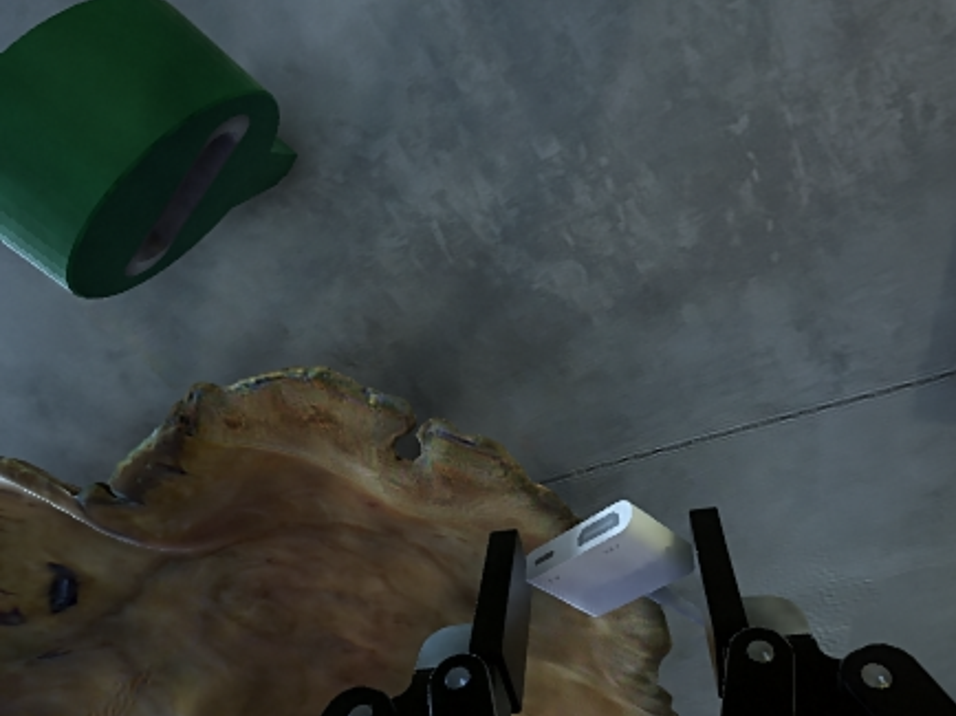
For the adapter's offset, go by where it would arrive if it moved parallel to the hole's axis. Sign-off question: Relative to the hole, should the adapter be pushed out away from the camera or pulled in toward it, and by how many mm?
Out away from the camera, 27.7 mm

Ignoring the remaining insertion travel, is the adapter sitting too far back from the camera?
No.

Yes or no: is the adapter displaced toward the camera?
Yes

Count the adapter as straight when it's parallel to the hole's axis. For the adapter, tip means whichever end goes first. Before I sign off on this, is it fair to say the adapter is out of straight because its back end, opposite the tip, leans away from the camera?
Yes

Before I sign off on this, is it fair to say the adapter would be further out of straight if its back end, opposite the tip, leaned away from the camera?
Yes

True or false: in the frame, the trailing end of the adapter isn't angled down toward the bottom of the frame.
True

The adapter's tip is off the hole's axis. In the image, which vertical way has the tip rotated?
Down
